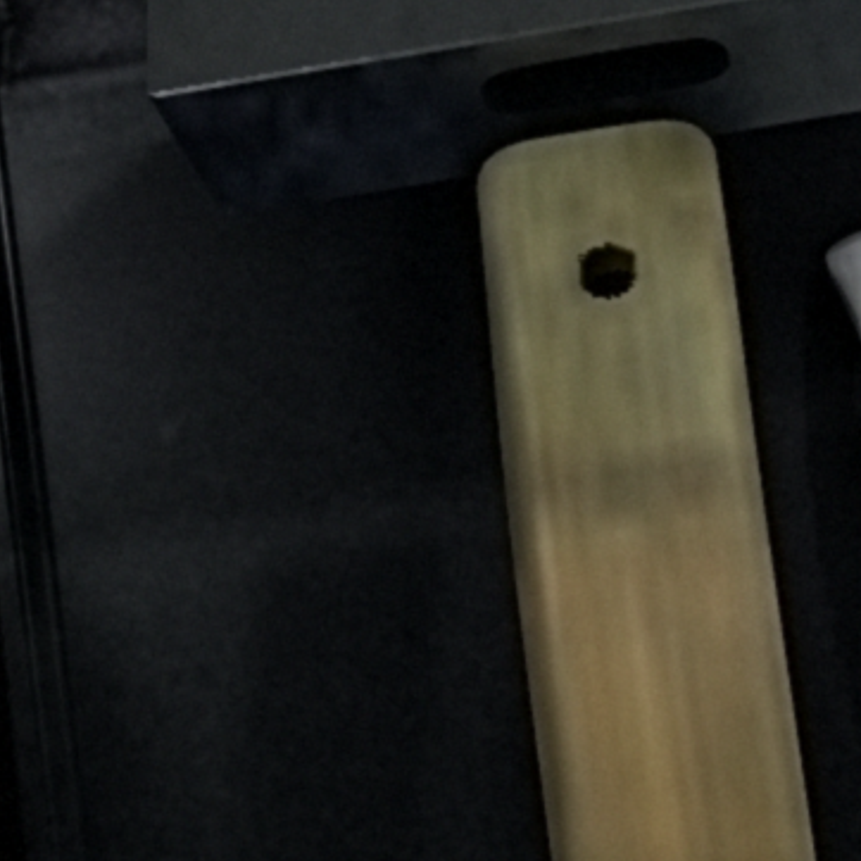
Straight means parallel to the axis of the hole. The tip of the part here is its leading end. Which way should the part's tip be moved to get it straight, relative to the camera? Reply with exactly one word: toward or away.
away
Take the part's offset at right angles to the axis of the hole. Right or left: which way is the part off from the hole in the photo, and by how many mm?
Left, 2.5 mm
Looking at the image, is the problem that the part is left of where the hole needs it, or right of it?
It's left of it.
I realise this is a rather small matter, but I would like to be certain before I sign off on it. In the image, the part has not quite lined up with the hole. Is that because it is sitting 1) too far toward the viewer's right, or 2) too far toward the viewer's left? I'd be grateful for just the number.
2
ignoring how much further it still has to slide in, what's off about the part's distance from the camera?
it's too far
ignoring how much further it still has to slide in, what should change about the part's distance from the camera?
make it closer
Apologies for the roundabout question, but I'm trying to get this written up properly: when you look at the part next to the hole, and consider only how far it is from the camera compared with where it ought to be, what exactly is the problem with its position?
It's too far from the camera
